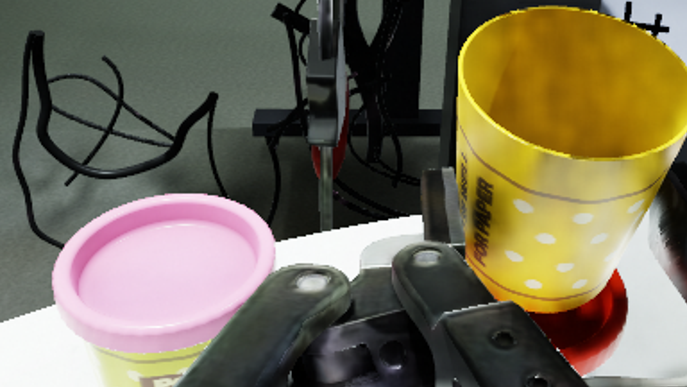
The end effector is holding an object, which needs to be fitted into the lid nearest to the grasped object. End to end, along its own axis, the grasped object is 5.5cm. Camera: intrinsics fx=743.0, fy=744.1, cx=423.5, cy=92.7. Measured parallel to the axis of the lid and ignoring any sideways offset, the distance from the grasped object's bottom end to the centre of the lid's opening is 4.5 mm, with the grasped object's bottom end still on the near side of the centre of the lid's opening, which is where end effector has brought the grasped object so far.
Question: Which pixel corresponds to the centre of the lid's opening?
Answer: (520, 279)
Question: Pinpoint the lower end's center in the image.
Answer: (534, 248)
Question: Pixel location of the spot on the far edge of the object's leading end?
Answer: (543, 192)
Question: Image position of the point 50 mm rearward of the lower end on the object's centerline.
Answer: (573, 94)
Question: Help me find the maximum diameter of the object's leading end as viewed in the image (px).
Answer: 156 px
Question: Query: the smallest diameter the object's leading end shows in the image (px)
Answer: 121 px
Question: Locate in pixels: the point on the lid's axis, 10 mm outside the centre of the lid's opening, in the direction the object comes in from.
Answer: (525, 246)
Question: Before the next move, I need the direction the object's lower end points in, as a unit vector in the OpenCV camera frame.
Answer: [-0.06, 0.75, 0.66]
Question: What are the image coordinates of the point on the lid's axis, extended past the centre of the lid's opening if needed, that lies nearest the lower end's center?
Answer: (522, 264)
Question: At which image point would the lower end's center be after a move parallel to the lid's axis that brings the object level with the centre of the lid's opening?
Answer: (531, 263)
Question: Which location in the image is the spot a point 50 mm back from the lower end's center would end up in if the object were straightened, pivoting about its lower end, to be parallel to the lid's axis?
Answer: (563, 62)
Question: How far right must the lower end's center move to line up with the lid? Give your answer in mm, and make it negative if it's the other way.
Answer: -2.1
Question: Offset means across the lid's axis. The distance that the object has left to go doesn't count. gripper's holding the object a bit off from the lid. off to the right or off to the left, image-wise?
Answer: to the right
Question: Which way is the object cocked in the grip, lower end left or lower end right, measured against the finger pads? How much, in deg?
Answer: left, 4.1 degrees
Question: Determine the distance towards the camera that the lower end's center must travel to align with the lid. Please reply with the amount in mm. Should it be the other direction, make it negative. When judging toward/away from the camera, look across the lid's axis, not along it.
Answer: 6.6
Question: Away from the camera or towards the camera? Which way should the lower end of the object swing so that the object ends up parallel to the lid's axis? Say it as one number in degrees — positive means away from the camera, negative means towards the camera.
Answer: -13.3
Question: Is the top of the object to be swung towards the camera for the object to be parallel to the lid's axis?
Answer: no
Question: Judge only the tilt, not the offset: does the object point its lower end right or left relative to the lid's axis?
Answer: left
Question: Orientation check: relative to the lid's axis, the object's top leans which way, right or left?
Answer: right
